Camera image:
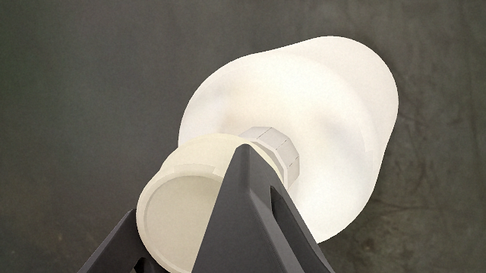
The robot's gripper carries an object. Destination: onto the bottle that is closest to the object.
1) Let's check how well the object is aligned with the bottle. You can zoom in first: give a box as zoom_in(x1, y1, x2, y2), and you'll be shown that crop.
zoom_in(80, 13, 340, 273)
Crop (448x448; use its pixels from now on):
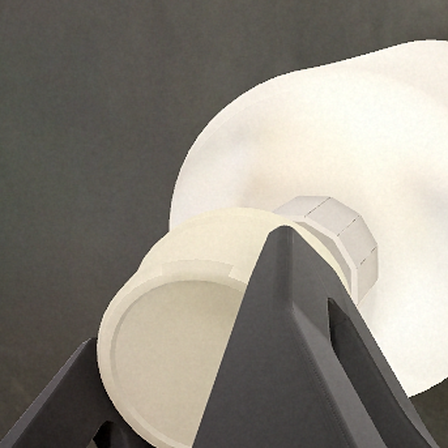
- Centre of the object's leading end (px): [244, 308]
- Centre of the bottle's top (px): [289, 282]
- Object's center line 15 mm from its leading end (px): [222, 343]
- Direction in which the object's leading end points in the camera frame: [0.21, -0.29, 0.93]
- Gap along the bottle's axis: 39 mm
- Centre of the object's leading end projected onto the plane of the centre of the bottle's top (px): [306, 254]
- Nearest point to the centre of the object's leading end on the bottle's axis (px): [225, 342]
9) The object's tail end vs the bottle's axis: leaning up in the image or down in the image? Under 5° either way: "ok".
ok
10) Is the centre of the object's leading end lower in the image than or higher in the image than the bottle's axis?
Higher
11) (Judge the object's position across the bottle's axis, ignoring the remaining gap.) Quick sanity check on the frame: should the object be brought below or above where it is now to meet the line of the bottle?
Below
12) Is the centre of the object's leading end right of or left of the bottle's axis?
Right
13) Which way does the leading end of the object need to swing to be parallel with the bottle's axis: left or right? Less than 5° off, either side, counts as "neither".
Right
